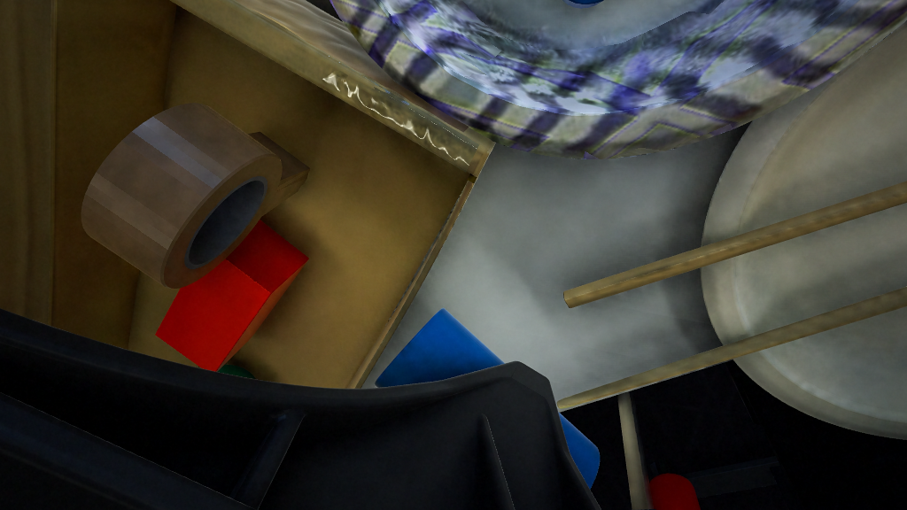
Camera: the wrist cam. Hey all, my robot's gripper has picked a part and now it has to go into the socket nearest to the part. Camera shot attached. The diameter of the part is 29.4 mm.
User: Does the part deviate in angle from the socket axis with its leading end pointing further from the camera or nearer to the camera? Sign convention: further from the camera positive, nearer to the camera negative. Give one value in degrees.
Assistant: 9.8
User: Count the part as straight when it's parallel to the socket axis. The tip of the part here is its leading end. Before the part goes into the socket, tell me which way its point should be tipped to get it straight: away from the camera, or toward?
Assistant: Toward
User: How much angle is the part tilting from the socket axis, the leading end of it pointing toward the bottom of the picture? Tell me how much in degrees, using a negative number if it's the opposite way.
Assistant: -7.7
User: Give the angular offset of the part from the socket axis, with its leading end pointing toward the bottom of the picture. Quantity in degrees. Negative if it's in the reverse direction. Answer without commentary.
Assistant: -7.7
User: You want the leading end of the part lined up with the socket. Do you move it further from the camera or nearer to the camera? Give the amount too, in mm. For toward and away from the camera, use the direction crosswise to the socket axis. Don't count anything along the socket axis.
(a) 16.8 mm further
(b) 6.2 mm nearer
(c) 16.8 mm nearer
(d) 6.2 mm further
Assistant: d
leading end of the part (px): (409, 344)
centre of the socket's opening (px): (228, 222)
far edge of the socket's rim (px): (241, 231)
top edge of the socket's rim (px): (262, 182)
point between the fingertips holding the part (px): (494, 402)
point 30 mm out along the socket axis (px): (314, 282)
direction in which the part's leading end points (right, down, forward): [-0.74, -0.66, 0.09]
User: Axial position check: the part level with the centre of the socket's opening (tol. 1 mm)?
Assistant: no
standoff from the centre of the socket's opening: 63.0 mm
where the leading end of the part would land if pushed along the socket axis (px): (225, 215)
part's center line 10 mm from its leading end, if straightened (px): (436, 363)
